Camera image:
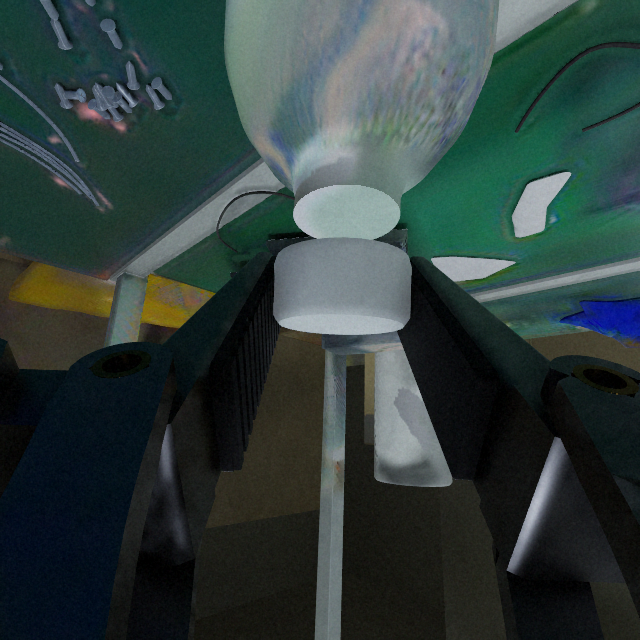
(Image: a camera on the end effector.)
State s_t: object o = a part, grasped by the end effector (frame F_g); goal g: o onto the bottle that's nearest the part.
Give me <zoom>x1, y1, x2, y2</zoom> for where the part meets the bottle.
<zoom>260, 120, 520, 380</zoom>
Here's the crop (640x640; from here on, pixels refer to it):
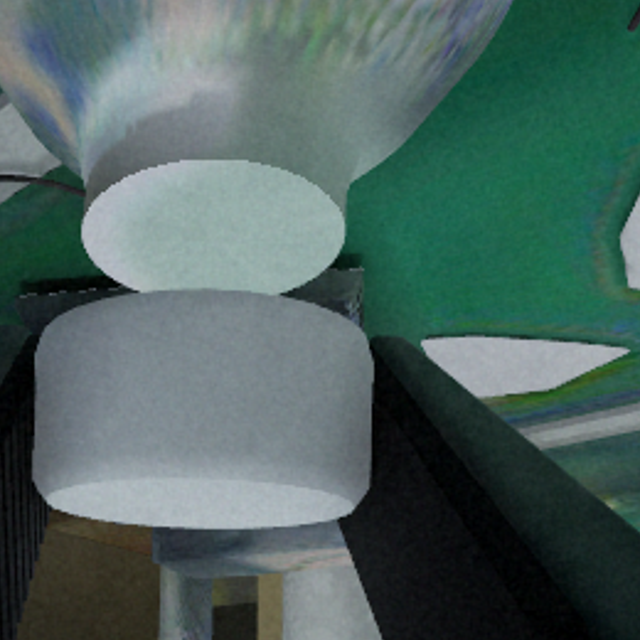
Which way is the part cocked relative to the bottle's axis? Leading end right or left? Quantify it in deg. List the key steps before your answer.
Leading end at [202, 352]
10 mm back along its center line: [200, 442]
If it were straight, that would be at [200, 439]
The difference has a component of 0.1 px left
At about 9.46 px/mm, that's 0.1 / 9.46 = 0.0 mm
Its back end leans asin(0.0 / 10) = 0° that way
Answer: 0°
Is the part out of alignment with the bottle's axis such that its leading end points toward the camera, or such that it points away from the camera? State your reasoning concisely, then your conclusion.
Leading end at [202, 352]
10 mm back along its center line: [200, 442]
If it were straight, that would be at [200, 439]
The difference has a component of 3.5 px away from the camera
At about 3.18 px/mm, that's 3.5 / 3.18 = 1.1 mm
Its back end leans asin(1.1 / 10) = 6° that way, so its leading end points toward the camera
Answer: Toward
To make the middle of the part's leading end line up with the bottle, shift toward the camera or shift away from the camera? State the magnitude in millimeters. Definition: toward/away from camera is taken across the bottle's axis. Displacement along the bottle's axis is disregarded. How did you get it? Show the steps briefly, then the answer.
Leading end at [202, 352], bottle at [211, 241]
Gap along the axis ≈ 14.9 mm
Pushed straight on, it lands at [205, 231]
Its miss has a component of 9.7 px toward the camera
Scale that way ≈ 4.85 px/mm
Offset = 9.7 / 4.85 = 2.0 mm
Answer: 2.0 mm away
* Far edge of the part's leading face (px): [201, 398]
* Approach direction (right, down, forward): [0.04, -0.96, 0.28]
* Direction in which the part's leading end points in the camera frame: [0.03, -0.98, 0.17]
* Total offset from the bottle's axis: 2.1 mm
